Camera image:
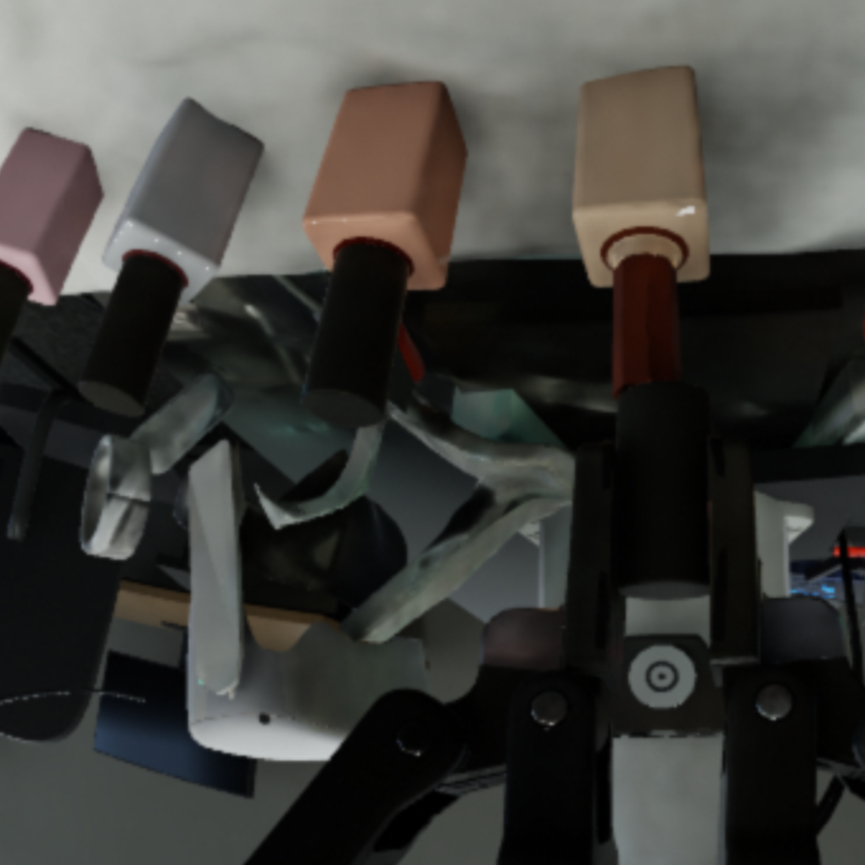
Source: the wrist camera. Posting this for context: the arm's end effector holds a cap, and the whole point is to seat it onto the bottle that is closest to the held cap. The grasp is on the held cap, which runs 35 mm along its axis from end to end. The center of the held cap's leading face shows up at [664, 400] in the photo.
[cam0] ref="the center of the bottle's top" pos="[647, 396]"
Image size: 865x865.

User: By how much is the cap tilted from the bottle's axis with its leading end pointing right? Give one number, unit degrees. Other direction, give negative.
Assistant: 1
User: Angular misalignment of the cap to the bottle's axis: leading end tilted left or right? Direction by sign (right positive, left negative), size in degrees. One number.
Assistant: 1
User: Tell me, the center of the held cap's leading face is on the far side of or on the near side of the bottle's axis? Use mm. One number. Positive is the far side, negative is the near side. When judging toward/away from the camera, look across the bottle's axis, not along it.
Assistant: -3
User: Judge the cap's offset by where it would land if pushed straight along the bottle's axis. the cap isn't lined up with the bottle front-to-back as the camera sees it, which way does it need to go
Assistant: back, away from the camera
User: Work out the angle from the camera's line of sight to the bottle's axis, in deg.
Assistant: 64°
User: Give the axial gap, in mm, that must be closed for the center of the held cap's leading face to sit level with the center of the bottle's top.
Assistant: 3 mm
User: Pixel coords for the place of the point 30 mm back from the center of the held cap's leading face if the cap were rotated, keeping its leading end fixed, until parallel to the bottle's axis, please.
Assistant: [669, 564]
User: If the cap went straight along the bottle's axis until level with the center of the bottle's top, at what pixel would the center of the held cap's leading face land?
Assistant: [664, 387]
